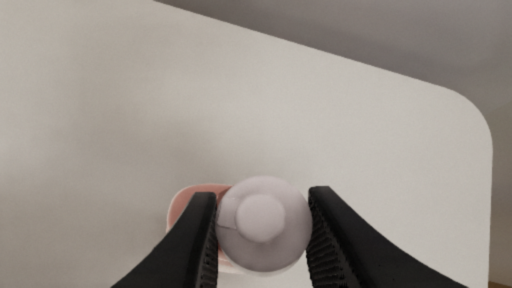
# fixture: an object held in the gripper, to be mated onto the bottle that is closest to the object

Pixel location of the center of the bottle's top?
(245, 213)
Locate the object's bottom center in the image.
(263, 232)
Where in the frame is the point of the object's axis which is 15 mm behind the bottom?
(263, 220)
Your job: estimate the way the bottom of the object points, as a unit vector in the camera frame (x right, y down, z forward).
[0.00, 0.39, 0.92]
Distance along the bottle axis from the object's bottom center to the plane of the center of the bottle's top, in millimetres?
Hard to tell from nearly end-on: roughly 1 to 15 mm. A side view would settle it.
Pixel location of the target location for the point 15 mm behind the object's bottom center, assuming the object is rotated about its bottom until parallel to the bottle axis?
(273, 225)
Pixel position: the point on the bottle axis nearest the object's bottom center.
(248, 209)
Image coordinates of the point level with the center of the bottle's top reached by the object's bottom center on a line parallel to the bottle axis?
(259, 234)
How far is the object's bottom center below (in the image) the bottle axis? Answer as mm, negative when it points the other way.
6.3
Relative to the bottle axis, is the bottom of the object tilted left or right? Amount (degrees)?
right, 9.7°
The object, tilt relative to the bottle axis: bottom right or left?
right
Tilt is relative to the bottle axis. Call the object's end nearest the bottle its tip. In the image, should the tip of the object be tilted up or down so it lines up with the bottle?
up
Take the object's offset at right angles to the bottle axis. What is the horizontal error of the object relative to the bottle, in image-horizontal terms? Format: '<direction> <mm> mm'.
right 4.2 mm
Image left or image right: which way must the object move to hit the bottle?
Image left
